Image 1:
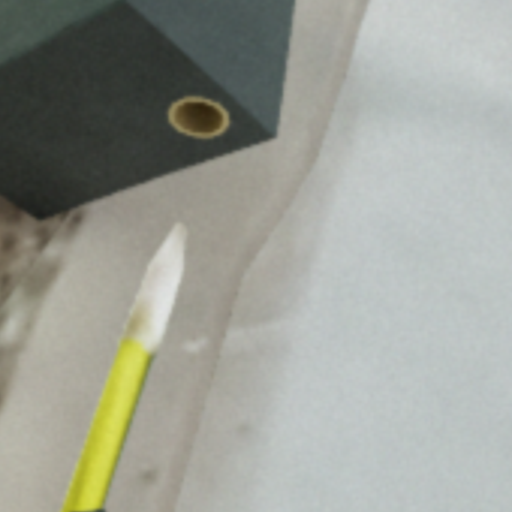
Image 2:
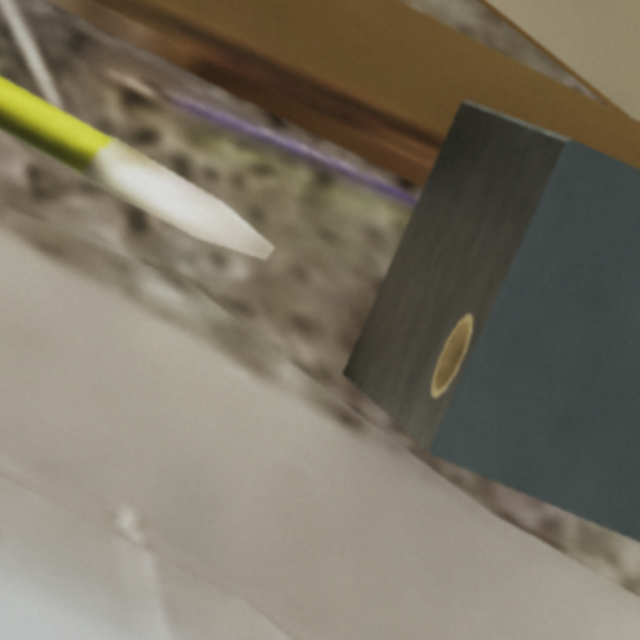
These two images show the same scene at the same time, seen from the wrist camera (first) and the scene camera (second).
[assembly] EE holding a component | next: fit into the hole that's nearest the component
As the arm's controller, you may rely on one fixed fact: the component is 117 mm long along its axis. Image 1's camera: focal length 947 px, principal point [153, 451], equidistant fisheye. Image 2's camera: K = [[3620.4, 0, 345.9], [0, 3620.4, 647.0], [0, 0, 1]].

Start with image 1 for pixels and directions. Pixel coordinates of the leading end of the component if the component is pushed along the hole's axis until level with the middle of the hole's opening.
[204, 102]
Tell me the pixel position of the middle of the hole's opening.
[198, 117]
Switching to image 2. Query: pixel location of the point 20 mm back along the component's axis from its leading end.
[126, 173]
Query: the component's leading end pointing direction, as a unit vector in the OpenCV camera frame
[0.87, 0.47, 0.17]
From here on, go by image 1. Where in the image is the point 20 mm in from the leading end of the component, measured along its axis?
[144, 330]
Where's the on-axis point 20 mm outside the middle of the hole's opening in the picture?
[181, 207]
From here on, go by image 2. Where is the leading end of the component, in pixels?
[270, 253]
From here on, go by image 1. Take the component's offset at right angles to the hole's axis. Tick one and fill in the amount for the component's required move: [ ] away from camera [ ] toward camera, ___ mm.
Away from camera, 4.8 mm
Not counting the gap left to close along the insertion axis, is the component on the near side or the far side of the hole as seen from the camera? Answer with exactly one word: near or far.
near
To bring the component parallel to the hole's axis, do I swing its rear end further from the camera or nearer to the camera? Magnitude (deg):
0.7° further
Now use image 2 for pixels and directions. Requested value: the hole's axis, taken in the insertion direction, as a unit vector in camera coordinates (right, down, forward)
[0.90, 0.36, 0.24]
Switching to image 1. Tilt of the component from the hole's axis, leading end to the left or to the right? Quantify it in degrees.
7.3° right
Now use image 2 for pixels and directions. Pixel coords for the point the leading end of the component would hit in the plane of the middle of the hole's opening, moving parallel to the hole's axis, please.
[467, 338]
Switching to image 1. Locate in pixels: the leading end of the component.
[180, 226]
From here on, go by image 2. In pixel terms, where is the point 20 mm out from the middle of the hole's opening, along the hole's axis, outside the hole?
[306, 293]
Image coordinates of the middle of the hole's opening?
[452, 355]
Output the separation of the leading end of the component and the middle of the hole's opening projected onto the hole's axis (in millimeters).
26.8
